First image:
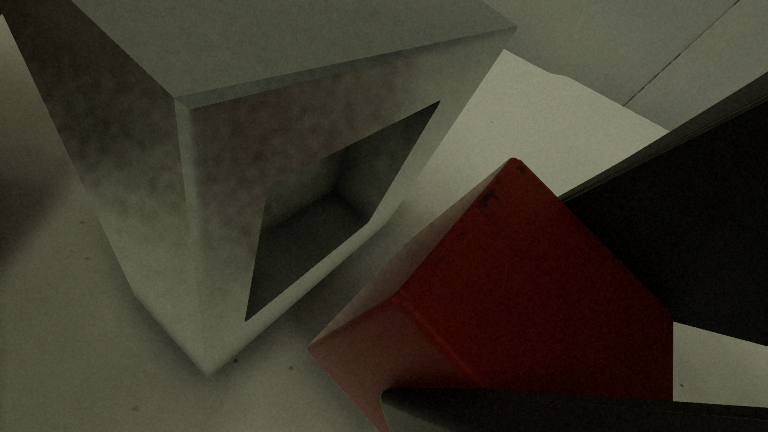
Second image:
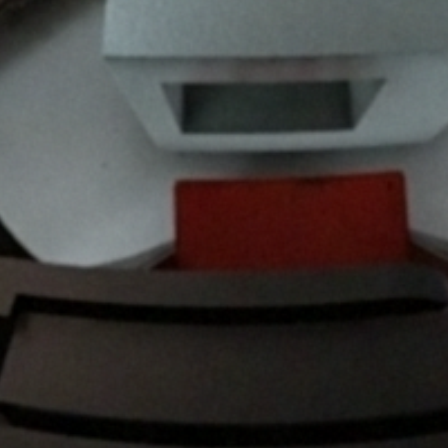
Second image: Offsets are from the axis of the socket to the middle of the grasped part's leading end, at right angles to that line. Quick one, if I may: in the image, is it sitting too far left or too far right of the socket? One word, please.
right
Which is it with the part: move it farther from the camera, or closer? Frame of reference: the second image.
Move it closer to the camera, 1 mm.
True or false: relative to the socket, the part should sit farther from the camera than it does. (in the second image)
False
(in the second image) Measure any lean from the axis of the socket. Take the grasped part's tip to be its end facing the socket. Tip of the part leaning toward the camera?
Yes
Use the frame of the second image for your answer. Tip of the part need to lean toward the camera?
No
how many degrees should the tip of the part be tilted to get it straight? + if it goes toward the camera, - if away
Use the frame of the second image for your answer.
-8°
